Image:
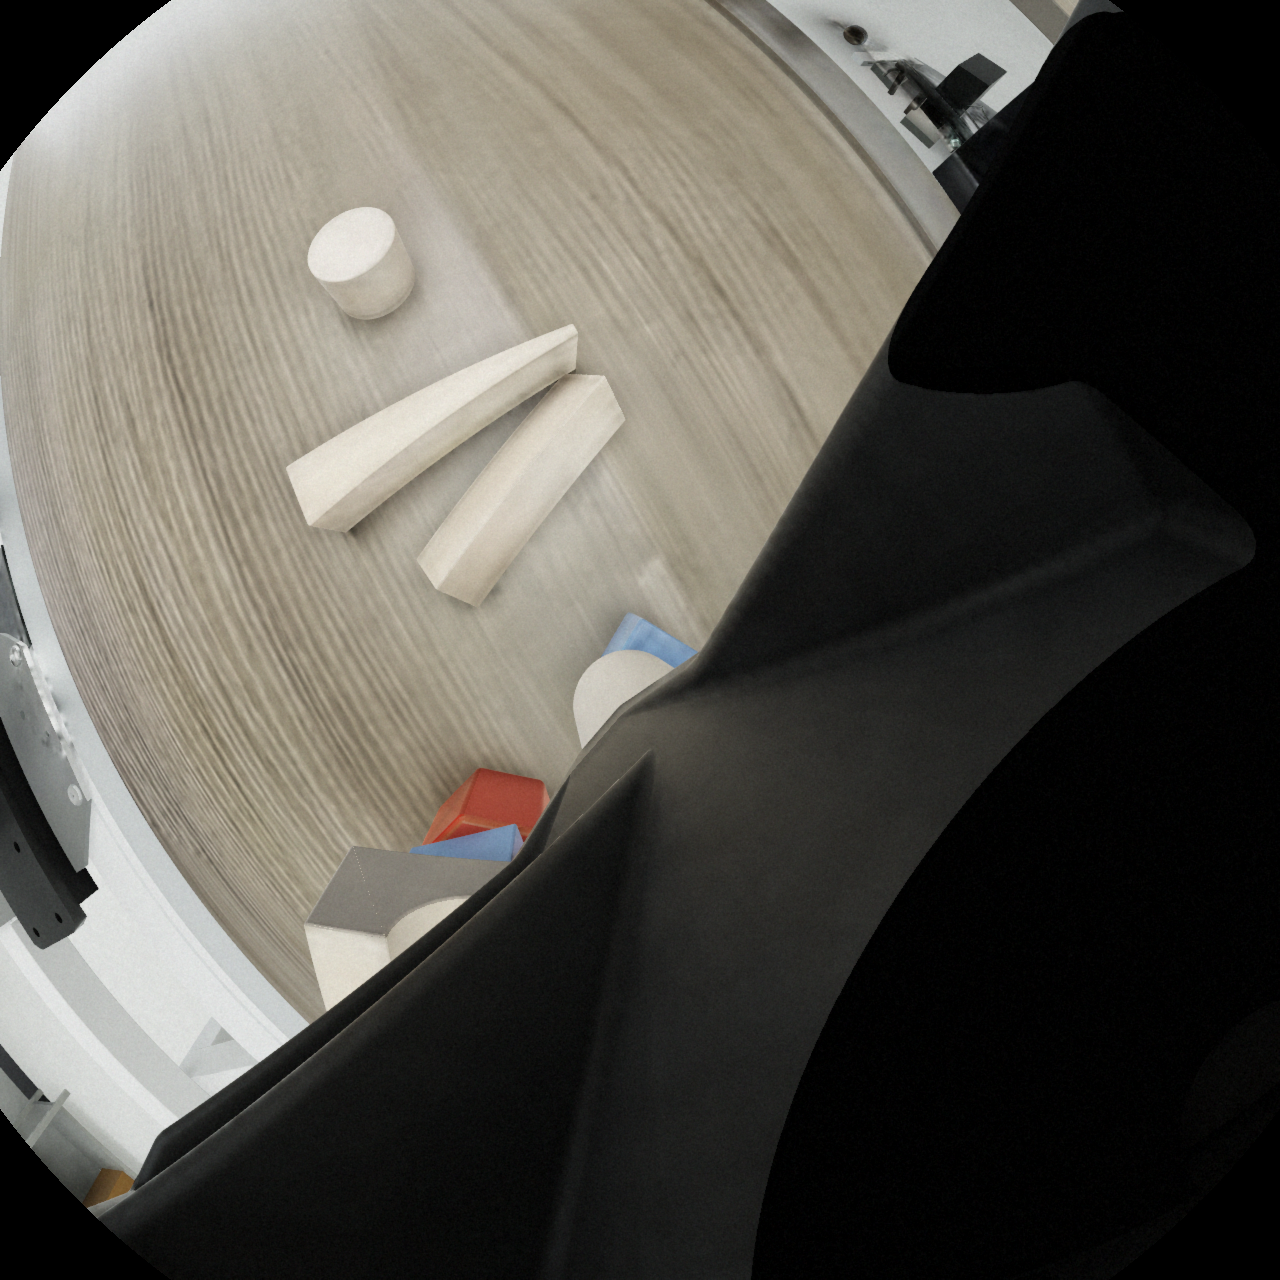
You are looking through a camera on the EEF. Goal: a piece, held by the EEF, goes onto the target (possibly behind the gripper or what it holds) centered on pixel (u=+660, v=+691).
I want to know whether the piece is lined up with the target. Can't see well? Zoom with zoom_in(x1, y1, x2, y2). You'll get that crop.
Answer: zoom_in(360, 490, 720, 850)
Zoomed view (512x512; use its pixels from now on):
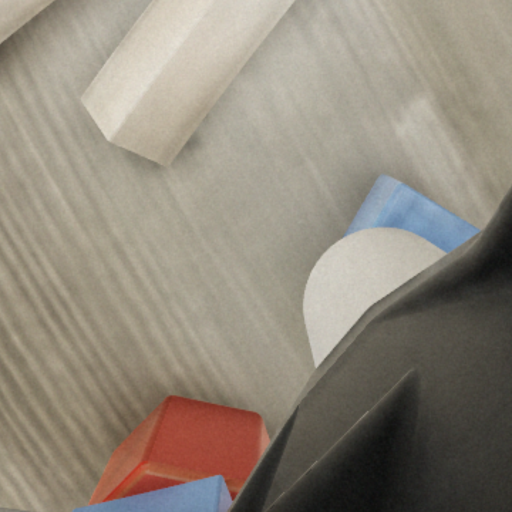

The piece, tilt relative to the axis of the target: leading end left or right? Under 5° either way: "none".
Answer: none

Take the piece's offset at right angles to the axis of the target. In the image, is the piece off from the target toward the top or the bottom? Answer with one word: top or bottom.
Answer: bottom

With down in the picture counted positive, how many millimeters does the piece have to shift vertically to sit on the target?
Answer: -2.8 mm

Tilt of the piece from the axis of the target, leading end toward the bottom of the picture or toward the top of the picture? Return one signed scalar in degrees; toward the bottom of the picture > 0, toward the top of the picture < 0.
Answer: +0.9
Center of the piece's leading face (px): [381, 304]
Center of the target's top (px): [426, 286]
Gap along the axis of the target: 2.1 mm
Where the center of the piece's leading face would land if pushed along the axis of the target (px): [380, 302]
